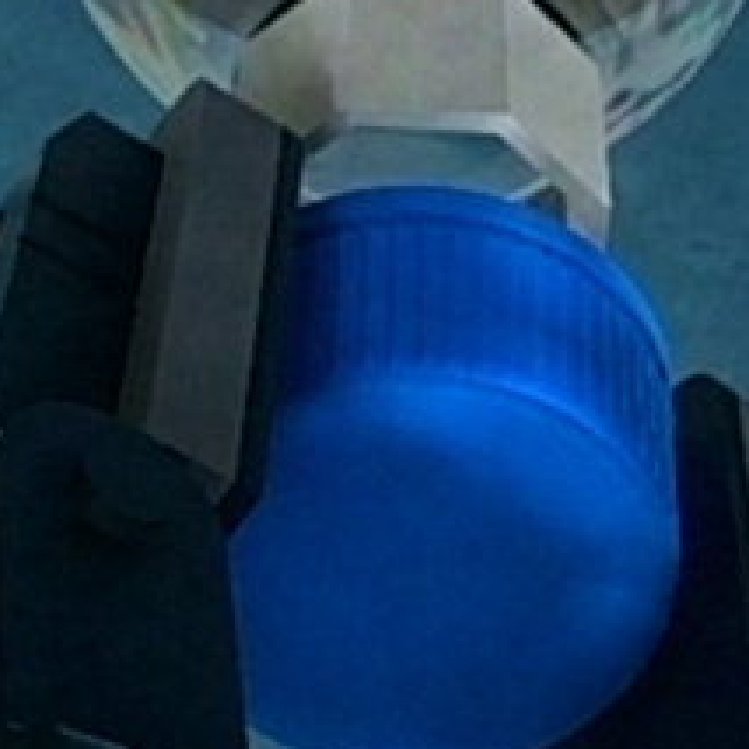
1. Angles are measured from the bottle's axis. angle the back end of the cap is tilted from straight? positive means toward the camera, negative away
+6°
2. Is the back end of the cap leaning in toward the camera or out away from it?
toward
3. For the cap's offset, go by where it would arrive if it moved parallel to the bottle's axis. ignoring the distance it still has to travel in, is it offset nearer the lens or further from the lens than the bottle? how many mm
further from the lens, 1.6 mm
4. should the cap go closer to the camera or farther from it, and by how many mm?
closer to the camera, 1.6 mm
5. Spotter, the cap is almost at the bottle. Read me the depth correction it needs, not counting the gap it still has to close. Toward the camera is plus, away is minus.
+1.6 mm
